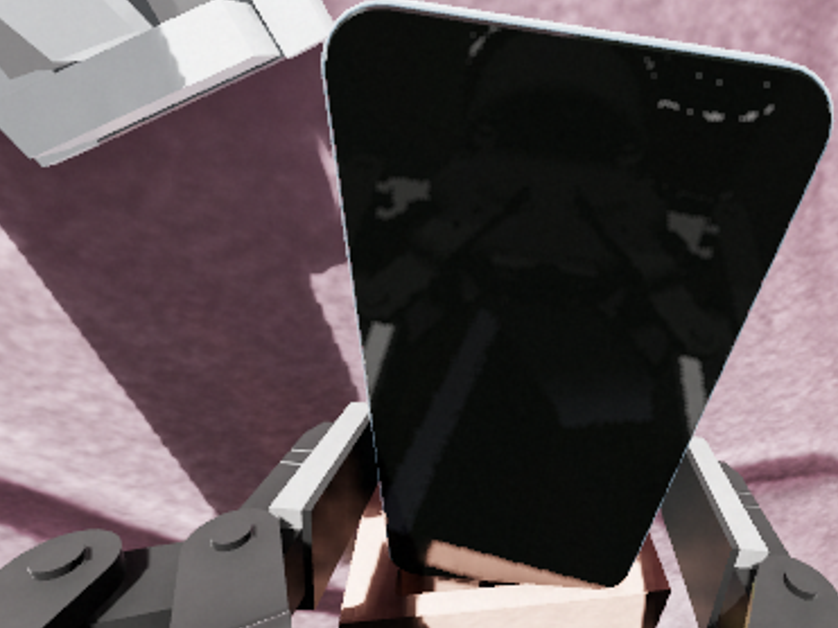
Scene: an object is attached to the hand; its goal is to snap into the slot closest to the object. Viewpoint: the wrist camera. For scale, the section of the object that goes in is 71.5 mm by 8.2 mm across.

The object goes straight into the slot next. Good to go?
No. Tilt the object's tail end 7° away from the camera, pivoting on its leading end. Roll it 10° counterclockwise, as seen from its tail end. Shift the object 2.4 mm right and 0.5 mm away from the camera. Then slide it straight in.
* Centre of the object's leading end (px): [508, 570]
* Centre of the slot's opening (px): [515, 570]
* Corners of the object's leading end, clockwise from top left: [412, 548], [603, 565], [605, 592], [405, 575]
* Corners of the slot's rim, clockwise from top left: [397, 567], [620, 548], [628, 574], [393, 596]
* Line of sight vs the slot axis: 32°
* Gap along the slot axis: 0.5 mm
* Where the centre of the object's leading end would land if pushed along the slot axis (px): [508, 571]
